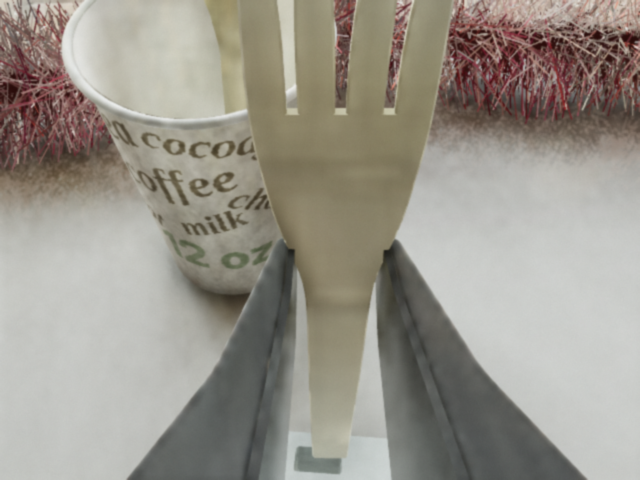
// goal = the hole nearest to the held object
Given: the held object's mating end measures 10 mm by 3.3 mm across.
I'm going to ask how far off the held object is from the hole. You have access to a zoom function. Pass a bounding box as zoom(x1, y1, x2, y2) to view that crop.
zoom(280, 350, 410, 480)
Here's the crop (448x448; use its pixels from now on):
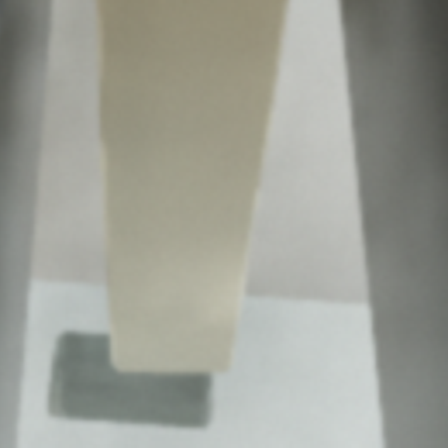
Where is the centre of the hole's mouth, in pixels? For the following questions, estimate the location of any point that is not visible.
(131, 378)
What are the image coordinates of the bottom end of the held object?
(172, 353)
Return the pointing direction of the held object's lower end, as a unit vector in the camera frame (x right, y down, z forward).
[0.00, 0.58, 0.82]
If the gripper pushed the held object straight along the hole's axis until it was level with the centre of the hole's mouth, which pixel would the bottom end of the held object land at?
(169, 431)
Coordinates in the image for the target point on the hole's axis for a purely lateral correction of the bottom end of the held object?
(131, 296)
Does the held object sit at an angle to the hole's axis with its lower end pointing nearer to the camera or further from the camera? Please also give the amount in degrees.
further, 2 degrees
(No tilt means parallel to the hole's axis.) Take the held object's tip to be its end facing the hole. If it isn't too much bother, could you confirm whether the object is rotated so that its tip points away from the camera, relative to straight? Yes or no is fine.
Yes
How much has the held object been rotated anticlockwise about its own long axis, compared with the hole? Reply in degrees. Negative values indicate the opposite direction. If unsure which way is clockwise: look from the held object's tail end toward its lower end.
4
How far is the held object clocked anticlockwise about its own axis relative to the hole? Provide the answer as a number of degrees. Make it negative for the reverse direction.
4
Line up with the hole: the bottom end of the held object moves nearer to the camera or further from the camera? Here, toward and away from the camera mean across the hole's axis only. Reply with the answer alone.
further
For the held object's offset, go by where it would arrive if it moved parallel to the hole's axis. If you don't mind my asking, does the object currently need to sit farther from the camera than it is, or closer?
farther
